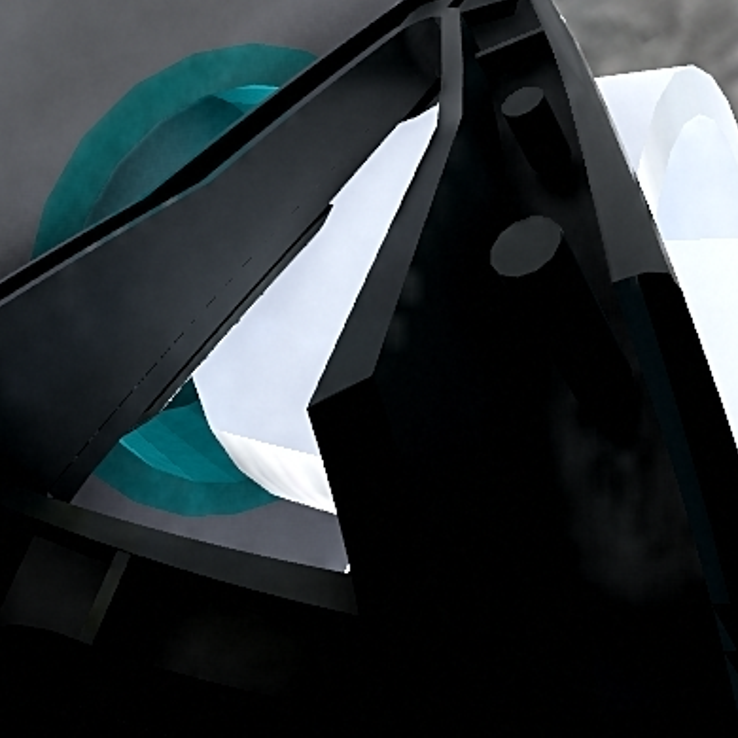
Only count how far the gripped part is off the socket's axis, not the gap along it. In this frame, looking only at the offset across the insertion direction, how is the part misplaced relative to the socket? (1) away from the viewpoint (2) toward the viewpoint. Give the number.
1

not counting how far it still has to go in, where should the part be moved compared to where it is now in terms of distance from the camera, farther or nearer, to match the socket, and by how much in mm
nearer, 8.3 mm

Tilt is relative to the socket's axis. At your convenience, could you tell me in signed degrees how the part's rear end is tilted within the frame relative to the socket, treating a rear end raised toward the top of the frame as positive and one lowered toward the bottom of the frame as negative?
+12.2°

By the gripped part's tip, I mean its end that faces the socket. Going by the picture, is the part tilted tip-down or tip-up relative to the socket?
tip-down

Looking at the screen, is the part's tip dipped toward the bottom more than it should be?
Yes

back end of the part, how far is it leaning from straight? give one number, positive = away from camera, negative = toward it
+1.6°
